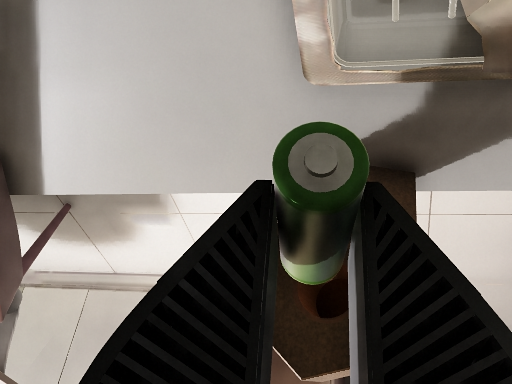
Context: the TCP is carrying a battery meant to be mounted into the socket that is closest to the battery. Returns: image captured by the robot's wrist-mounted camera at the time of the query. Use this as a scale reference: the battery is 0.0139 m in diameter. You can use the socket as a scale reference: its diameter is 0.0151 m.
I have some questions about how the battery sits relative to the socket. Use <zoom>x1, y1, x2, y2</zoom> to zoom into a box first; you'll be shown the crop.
<zoom>170, 150, 400, 380</zoom>
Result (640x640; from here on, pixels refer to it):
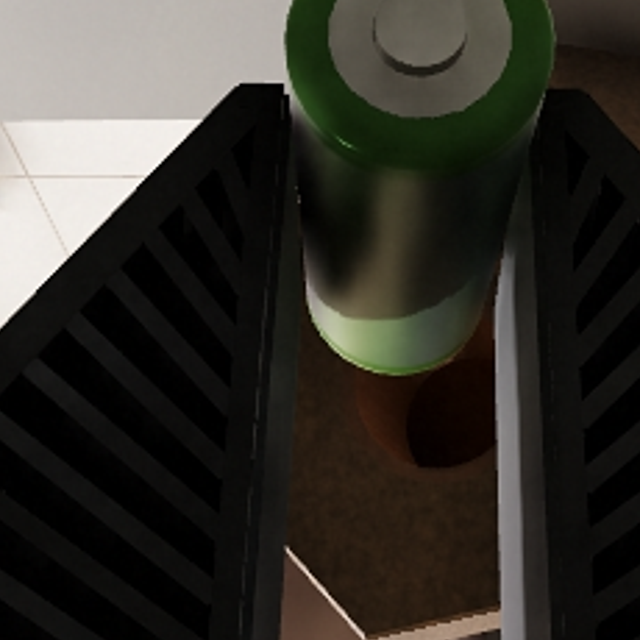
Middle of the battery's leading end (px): [395, 290]
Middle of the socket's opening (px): [436, 384]
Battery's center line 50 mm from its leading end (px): [420, 25]
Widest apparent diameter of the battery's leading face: 178 px
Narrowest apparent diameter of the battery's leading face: 170 px
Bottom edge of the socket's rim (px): [439, 468]
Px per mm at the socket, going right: 10.9
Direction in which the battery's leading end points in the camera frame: [0.06, 0.37, 0.93]

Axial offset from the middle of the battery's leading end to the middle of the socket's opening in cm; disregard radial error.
Can't tell exactly from nearly end-on: about 1.1 to 2.8 cm. A side view would settle it.
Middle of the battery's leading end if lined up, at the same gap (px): [391, 336]
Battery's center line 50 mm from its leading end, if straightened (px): [232, 88]
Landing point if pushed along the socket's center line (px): [439, 344]

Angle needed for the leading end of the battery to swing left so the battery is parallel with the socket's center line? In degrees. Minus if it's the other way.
-11

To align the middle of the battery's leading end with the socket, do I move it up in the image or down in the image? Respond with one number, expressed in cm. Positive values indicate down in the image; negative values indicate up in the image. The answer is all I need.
0.4

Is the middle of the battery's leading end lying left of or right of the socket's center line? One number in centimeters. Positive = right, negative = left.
0.0

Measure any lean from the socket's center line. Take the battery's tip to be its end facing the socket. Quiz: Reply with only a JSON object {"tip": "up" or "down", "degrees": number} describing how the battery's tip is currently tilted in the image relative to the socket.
{"tip": "down", "degrees": 3}
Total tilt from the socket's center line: 12°
